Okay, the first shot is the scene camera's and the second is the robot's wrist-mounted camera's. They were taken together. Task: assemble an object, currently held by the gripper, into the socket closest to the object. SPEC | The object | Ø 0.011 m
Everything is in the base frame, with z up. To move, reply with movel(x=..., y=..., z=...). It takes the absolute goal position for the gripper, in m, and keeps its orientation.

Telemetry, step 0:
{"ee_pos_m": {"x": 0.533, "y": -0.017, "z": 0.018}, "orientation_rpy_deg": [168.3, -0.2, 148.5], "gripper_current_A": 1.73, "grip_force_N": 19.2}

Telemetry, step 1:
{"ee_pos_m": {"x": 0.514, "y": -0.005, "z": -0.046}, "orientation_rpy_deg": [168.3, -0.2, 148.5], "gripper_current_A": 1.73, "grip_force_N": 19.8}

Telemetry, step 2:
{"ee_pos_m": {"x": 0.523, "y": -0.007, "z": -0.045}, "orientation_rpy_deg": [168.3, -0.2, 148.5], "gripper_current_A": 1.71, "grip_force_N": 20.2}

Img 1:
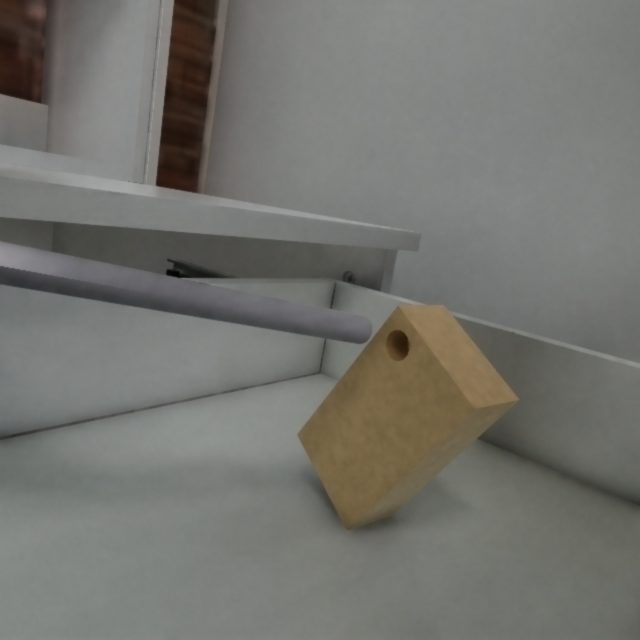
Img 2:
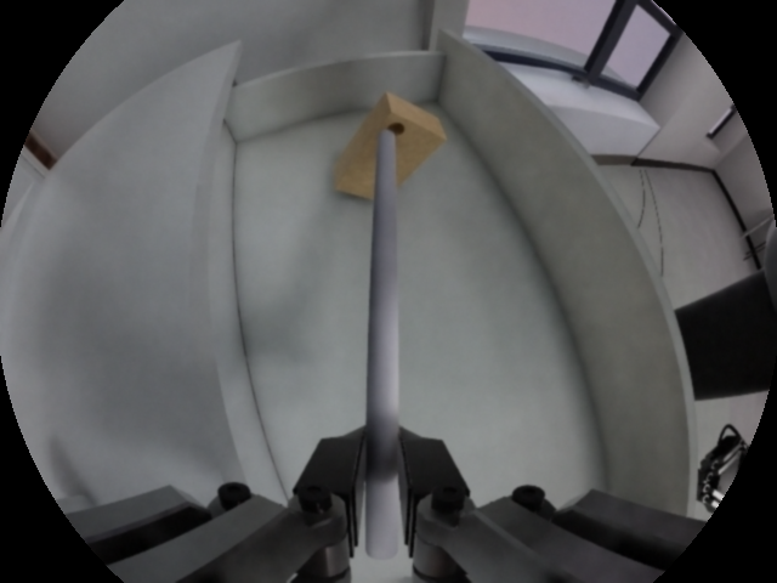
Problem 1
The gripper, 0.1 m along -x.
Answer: movel(x=0.423, y=-0.007, z=-0.045)

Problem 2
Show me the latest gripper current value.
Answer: 1.71 A

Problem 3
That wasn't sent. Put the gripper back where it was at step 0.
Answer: movel(x=0.533, y=-0.017, z=0.018)
